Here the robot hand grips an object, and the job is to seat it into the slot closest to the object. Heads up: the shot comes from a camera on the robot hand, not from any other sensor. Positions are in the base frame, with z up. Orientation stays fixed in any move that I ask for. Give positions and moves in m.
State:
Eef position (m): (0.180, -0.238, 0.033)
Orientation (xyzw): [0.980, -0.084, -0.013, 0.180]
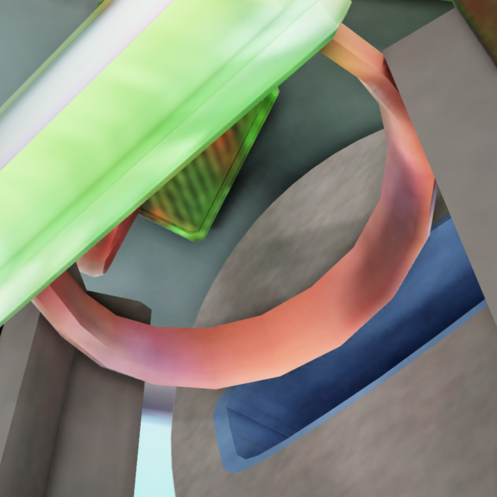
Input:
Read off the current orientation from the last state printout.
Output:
[0.980, -0.084, -0.013, 0.180]
